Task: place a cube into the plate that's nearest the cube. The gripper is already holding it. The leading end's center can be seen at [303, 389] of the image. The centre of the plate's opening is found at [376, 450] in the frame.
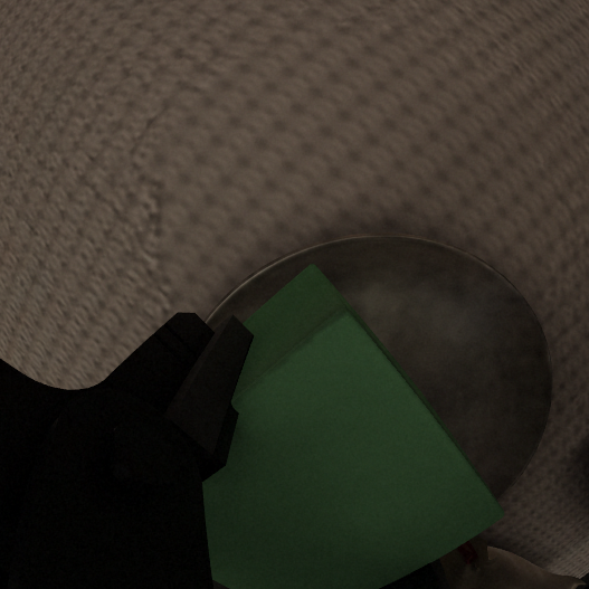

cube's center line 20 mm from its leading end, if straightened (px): [301, 432]
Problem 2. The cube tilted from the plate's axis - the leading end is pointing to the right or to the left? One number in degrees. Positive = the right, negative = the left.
-4
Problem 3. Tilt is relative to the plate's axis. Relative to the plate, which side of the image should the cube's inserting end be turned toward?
Right
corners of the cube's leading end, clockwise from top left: [179, 381], [313, 260], [423, 394], [297, 482]
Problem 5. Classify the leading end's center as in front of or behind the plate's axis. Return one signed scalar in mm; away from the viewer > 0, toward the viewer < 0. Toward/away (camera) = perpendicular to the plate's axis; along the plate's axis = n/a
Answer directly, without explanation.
-31.1
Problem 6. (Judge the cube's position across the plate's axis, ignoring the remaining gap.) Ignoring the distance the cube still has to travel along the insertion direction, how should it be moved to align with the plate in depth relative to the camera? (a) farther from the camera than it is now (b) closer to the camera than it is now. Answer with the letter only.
a
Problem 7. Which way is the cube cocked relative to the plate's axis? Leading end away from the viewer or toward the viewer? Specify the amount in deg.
0°
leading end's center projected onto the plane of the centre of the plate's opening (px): [304, 377]
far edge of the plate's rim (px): [380, 556]
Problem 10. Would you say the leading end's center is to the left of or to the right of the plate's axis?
left
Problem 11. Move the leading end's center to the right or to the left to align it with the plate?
right
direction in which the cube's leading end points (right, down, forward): [-0.04, -0.36, 0.93]
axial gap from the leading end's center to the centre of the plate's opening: 7.5 mm
